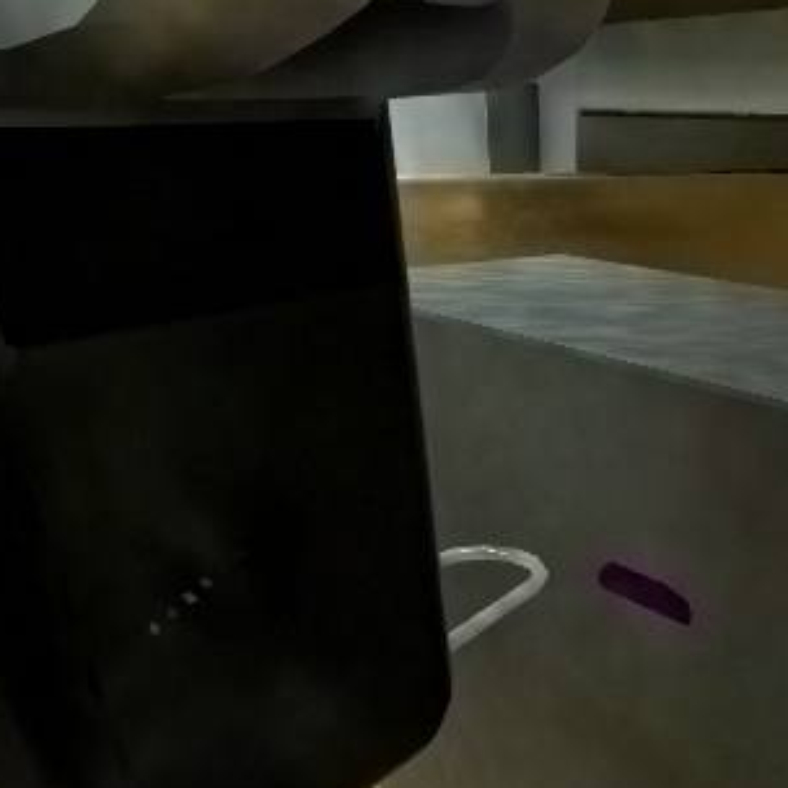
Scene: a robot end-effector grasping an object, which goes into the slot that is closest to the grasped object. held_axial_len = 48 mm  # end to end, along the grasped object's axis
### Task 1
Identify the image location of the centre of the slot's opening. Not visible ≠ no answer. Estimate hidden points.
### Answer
(643, 590)
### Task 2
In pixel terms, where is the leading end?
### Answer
(517, 552)
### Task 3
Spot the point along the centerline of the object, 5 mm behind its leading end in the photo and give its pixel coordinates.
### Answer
(477, 576)
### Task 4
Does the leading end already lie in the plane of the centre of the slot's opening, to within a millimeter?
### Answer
No
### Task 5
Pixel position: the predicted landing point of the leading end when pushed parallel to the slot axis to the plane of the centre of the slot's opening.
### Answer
(654, 509)
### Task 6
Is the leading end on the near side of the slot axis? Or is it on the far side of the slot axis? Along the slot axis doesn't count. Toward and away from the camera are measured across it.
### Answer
Near side
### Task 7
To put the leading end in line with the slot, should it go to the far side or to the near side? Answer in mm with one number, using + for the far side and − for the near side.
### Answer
4.3
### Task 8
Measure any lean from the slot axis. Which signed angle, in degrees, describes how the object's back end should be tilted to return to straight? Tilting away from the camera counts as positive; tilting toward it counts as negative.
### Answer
+15°
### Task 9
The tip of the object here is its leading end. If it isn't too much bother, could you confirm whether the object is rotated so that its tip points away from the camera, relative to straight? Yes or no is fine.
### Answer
Yes
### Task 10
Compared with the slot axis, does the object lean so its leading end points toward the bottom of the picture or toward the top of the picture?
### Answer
Up
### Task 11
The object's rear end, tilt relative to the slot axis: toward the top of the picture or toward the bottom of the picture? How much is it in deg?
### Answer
Down, 9 degrees
